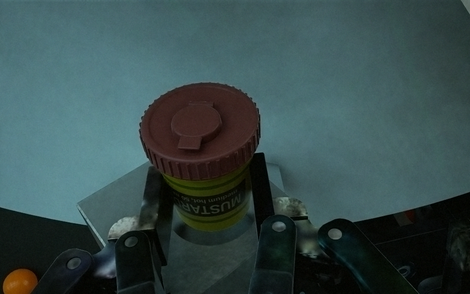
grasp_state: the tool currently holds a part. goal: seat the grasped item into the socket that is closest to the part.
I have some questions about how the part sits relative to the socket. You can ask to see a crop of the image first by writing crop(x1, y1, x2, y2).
crop(100, 70, 310, 280)
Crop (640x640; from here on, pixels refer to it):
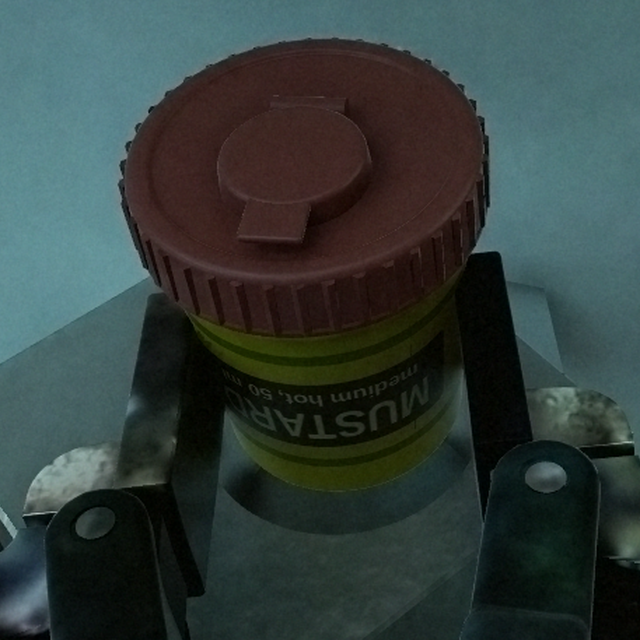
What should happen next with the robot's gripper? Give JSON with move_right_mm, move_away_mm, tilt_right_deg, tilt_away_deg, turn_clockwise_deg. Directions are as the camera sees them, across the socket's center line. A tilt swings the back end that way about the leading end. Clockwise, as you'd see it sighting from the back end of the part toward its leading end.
{"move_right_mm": -1.0, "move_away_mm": -0.8, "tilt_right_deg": 1, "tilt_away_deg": 0, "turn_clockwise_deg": 0}
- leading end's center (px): (346, 394)
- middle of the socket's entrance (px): (342, 409)
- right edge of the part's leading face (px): (460, 374)
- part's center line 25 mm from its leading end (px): (328, 293)
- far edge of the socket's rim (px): (326, 304)
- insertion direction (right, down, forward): [0.06, 0.69, 0.72]
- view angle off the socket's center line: 36°
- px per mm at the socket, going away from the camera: 5.0
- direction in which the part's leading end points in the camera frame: [0.07, 0.69, 0.72]
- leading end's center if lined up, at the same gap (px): (340, 399)
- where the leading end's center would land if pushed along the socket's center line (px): (347, 404)
